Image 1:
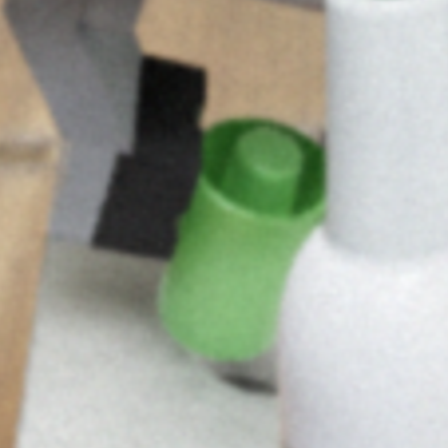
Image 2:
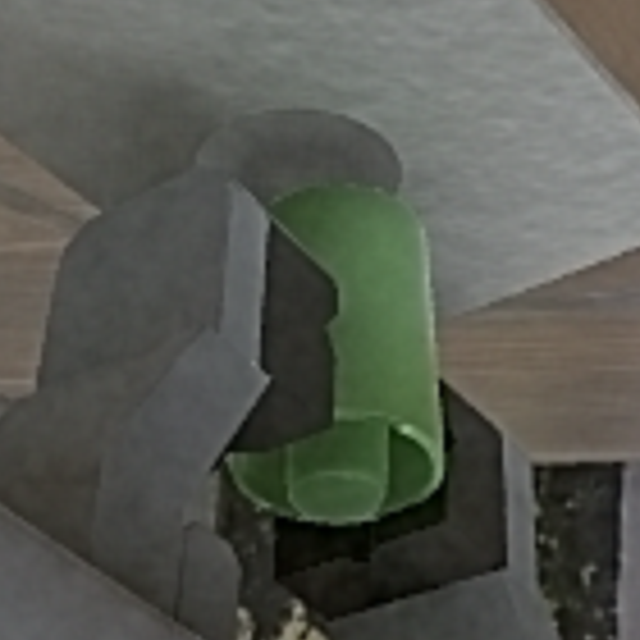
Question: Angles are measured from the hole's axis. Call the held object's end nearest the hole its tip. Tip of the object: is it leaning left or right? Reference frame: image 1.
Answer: Left.
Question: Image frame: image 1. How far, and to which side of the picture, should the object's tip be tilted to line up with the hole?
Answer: 4° to the right
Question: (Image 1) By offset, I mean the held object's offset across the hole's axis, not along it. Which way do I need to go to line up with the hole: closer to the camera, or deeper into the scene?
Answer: Deeper into the scene.
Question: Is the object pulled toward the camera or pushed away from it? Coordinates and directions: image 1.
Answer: pulled
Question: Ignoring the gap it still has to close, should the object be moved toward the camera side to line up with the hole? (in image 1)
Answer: No
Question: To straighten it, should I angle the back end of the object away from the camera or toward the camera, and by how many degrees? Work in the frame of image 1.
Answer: Away from the camera, 2 degrees
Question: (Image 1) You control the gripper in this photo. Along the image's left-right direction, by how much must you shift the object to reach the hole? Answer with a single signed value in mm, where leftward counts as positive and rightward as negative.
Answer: -5.7 mm
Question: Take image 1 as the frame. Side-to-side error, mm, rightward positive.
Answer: -5.7 mm
